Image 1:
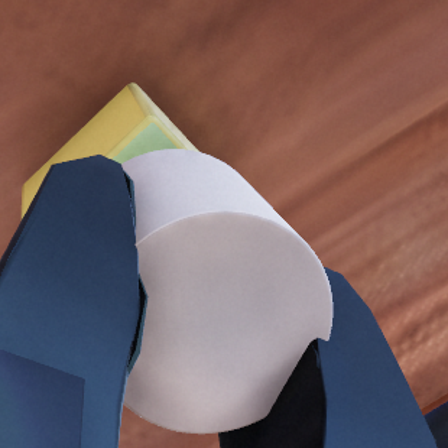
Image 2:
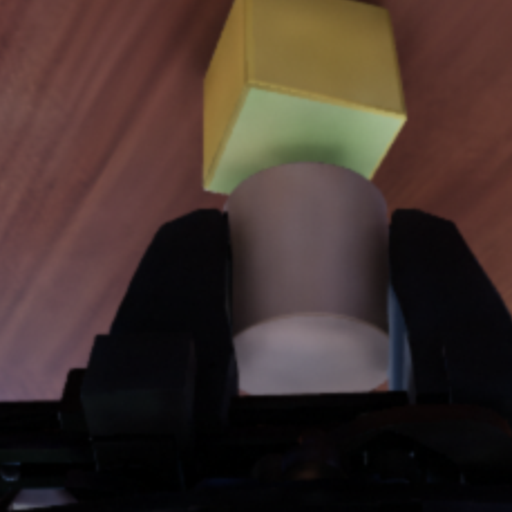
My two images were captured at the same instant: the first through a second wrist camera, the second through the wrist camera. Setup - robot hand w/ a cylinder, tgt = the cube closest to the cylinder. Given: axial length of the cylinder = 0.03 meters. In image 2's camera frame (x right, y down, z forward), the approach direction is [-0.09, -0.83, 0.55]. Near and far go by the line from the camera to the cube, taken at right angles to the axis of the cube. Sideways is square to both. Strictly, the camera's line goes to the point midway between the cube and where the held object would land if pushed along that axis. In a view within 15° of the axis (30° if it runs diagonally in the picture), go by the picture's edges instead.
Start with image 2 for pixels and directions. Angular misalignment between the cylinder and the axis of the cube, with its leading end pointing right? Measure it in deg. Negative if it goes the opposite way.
2
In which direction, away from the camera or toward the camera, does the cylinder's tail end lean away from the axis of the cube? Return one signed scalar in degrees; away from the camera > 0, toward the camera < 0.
1
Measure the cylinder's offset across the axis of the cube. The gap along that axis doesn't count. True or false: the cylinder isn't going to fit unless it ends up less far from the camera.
True
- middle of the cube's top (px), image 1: [148, 241]
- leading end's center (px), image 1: [169, 244]
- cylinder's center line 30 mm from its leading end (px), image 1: [215, 328]
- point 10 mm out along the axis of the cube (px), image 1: [156, 263]
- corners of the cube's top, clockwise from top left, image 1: [15, 240], [152, 110], [276, 243], [144, 359]
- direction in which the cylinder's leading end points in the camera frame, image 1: [-0.16, -0.37, 0.91]
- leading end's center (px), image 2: [305, 214]
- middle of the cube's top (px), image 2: [302, 155]
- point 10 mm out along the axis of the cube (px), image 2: [305, 197]
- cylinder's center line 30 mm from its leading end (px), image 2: [309, 362]
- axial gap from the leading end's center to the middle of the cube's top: 0.0107 m
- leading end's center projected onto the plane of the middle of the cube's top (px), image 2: [301, 168]
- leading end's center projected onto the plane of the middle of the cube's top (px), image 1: [159, 222]
